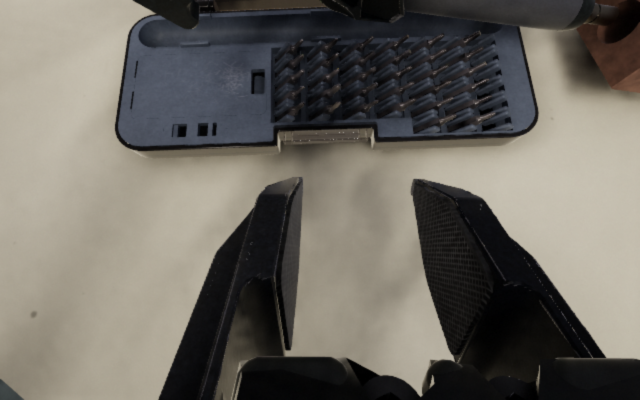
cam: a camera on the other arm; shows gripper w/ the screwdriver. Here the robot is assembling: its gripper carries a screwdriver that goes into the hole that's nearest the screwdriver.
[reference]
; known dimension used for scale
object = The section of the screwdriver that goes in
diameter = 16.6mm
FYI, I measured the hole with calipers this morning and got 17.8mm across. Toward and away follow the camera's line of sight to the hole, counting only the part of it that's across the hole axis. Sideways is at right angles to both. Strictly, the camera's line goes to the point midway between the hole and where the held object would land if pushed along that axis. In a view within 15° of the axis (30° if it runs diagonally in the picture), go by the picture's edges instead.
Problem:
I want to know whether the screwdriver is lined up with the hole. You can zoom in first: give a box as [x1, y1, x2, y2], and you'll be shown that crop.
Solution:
[450, 0, 640, 190]
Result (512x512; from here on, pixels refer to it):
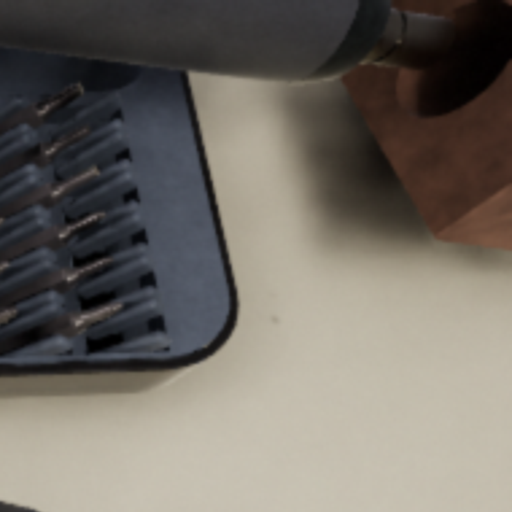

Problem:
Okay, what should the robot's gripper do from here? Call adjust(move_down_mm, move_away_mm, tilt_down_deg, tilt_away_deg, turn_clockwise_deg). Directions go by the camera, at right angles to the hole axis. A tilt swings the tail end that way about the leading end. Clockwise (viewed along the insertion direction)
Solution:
adjust(1.5, -1.2, -2, -2, 0)

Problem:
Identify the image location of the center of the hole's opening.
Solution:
[454, 60]

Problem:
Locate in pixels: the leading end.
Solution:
[432, 44]

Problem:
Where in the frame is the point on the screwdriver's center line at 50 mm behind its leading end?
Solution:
[173, 6]

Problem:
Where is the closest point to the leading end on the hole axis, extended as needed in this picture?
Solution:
[432, 55]

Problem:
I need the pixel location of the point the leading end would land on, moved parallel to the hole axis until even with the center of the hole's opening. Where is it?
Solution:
[454, 49]

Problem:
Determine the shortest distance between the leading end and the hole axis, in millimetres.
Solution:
1.9 mm
